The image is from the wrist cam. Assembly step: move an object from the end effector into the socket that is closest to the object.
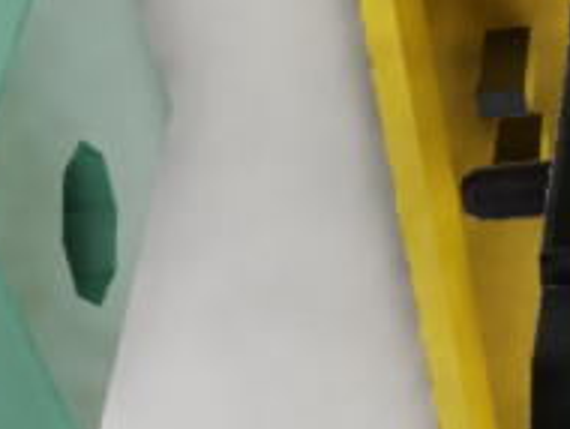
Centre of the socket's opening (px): (90, 223)
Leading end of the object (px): (462, 195)
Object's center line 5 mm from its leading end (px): (507, 191)
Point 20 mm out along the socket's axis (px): (264, 209)
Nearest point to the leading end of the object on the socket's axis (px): (465, 193)
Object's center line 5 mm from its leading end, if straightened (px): (507, 192)
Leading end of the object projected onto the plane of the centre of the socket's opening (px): (83, 226)
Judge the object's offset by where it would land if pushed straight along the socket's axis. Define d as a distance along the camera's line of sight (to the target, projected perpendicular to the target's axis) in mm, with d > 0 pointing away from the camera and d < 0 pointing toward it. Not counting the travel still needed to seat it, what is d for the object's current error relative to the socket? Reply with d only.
-2
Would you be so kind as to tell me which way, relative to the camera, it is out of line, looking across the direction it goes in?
Toward the camera
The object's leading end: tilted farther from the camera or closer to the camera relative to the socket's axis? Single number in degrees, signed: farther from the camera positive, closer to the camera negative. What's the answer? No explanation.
0
